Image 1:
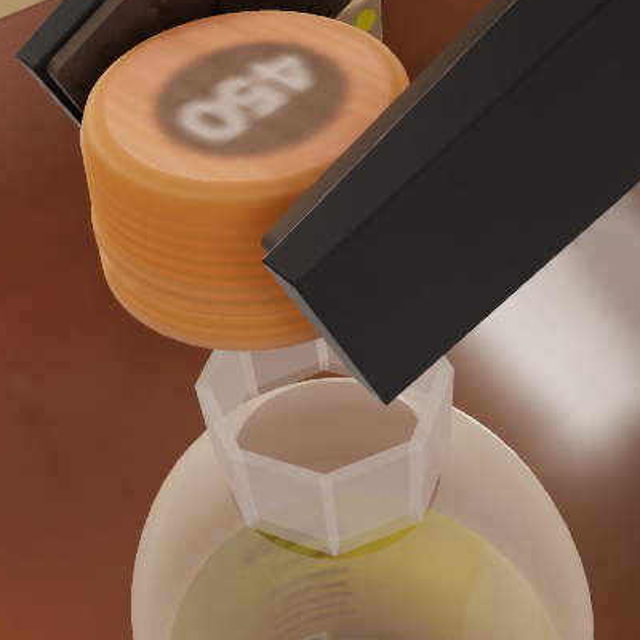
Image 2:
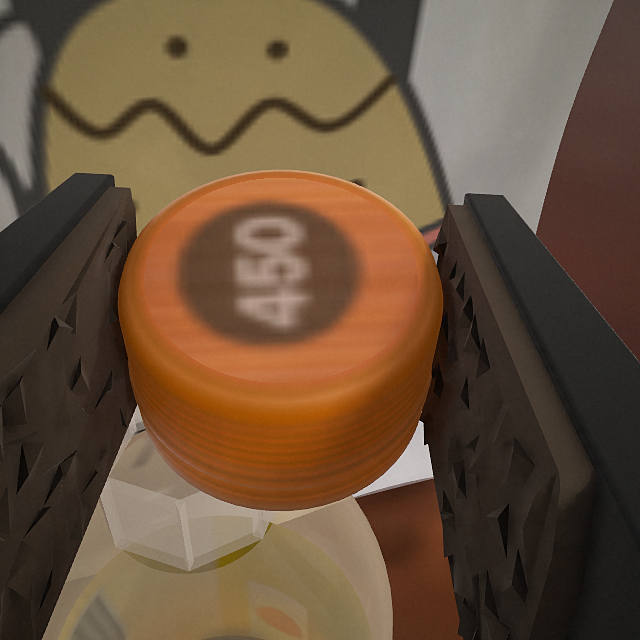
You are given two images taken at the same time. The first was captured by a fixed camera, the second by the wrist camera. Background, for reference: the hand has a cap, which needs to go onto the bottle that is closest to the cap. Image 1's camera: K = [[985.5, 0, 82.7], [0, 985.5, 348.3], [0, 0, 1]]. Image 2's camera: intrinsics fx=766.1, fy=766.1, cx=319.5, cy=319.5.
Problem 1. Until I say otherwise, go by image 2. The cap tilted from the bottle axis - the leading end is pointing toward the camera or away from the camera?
Away
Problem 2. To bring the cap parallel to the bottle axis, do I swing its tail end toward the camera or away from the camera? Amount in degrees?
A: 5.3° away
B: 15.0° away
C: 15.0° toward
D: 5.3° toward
A
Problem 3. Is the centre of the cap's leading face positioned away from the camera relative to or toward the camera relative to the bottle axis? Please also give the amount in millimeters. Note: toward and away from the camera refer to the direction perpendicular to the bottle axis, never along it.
4 mm toward
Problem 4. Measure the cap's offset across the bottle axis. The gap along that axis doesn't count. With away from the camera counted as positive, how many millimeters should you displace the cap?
4 mm
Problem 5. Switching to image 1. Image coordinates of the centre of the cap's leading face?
(250, 240)
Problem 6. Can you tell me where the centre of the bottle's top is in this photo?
(319, 377)
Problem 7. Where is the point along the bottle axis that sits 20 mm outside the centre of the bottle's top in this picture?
(303, 248)
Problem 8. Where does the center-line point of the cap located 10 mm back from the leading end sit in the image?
(245, 166)
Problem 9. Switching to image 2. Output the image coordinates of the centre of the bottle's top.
(183, 415)
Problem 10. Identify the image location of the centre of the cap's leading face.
(282, 380)
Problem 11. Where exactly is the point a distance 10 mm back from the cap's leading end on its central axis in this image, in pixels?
(282, 326)
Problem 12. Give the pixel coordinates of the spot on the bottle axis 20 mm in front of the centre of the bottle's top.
(168, 301)
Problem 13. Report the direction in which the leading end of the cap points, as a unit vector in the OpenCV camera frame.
[-0.04, 0.62, 0.79]
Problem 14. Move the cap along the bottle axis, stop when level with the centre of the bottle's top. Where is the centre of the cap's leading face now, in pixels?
(281, 434)
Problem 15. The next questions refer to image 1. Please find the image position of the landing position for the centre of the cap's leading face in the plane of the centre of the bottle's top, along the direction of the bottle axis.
(261, 303)
